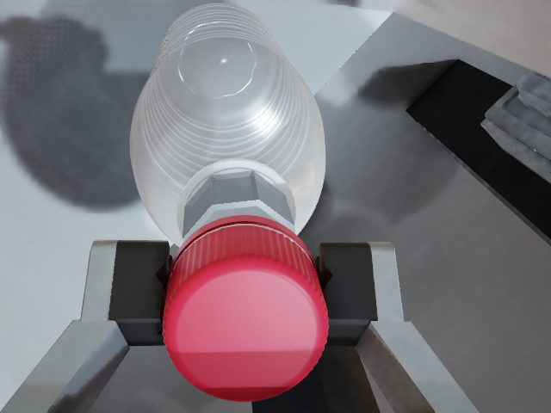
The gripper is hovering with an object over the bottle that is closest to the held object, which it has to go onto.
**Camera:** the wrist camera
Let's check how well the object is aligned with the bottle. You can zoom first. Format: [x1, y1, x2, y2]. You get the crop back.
[140, 160, 360, 380]
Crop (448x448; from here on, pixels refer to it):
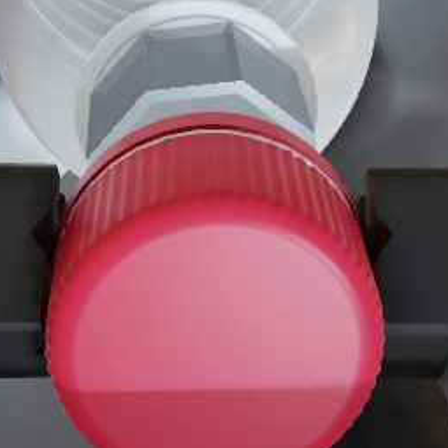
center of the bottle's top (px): (206,188)
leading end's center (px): (210,252)
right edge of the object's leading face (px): (359,235)
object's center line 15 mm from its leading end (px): (214,321)
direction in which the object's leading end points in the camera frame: [-0.08, -0.31, 0.95]
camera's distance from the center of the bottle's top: 13.7 cm
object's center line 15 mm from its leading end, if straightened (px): (219,335)

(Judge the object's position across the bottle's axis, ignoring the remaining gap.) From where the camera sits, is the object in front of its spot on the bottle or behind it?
behind

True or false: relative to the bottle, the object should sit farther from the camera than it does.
False

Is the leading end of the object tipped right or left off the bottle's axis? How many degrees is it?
right, 1°

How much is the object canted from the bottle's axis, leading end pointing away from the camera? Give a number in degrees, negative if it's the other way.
6

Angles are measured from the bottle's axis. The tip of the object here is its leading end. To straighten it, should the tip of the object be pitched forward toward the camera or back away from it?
The tip should be pitched forward toward the camera.
